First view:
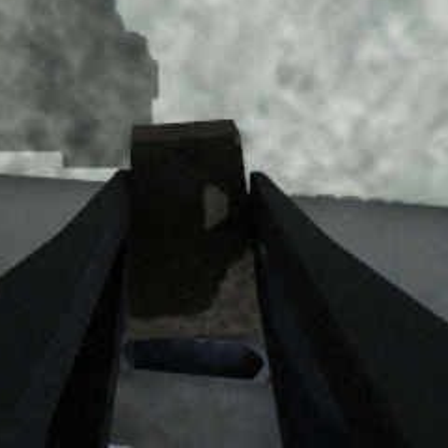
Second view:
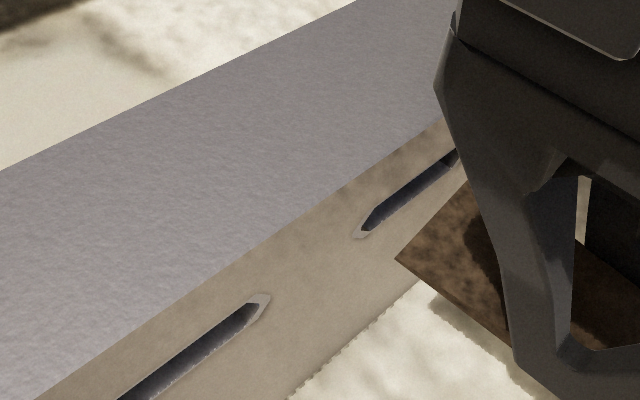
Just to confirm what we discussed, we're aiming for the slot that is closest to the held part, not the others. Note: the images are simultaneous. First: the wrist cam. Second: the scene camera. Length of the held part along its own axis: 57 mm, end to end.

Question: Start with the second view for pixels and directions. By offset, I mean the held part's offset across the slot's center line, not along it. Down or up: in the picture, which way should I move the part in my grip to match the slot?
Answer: up
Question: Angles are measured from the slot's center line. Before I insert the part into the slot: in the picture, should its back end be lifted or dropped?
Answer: Lifted
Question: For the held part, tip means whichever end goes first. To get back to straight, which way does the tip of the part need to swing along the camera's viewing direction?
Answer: Away from the camera
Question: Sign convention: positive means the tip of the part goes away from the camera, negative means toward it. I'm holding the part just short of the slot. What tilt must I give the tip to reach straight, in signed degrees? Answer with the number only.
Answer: 11
